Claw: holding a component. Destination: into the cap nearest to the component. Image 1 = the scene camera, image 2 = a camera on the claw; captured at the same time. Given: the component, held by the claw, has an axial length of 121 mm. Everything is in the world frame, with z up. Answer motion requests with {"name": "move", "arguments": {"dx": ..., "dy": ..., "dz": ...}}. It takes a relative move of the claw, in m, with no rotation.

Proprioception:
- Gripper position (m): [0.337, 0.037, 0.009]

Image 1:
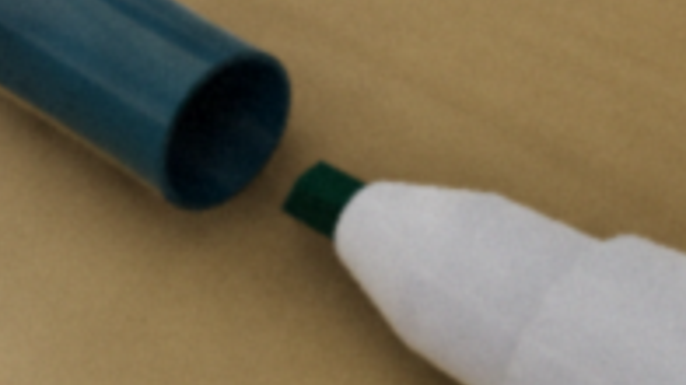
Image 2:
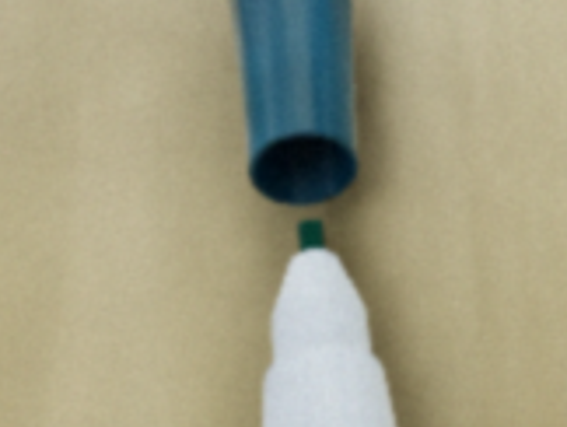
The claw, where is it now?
[0.337, 0.037, 0.009]
